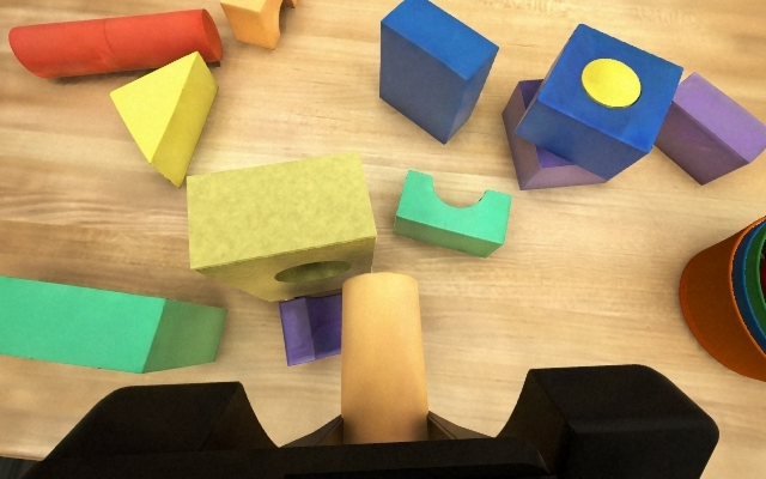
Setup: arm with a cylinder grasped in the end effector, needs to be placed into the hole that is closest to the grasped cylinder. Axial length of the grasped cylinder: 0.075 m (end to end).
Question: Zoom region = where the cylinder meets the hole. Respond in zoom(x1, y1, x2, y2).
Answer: zoom(220, 159, 540, 479)
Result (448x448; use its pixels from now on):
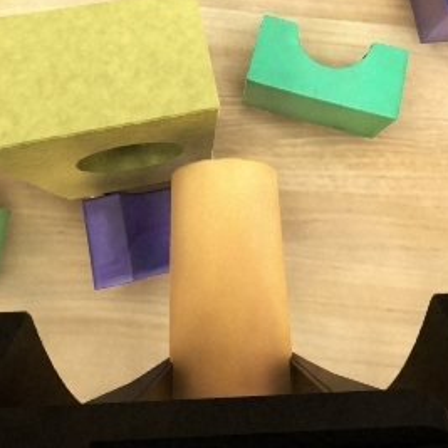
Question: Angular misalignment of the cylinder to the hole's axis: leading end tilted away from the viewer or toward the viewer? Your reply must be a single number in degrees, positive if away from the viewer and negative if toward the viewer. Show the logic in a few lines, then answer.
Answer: If it were straight, the cylinder would be seen about 81° from end-on
It's seen about 74° from end-on
Its tail end leans 81 - 74 = 7° toward the viewer, so its leading end points away from the viewer
Answer: 7
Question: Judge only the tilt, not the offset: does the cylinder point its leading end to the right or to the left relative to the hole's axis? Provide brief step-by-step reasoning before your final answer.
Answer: Leading end at x=223, y=174
50 mm back along its center line: x=227, y=324
If it were straight, that would be at x=253, y=319
The difference has a component of 28.5 px to the left
At about 3.03 px/mm, that's 28.5 / 3.03 = 9.4 mm
Its tail end leans asin(9.4 / 50) = 11° that way, so its leading end points to the right
Answer: Right
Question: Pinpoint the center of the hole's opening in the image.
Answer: x=131, y=158
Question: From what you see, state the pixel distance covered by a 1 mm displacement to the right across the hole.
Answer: 2.6
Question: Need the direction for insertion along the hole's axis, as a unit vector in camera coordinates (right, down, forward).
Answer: [-0.21, -0.94, 0.28]
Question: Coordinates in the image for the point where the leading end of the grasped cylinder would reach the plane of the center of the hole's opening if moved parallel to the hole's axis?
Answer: x=215, y=137
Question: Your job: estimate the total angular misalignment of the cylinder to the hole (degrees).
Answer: 13
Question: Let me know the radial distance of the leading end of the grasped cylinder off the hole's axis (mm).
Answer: 34.1
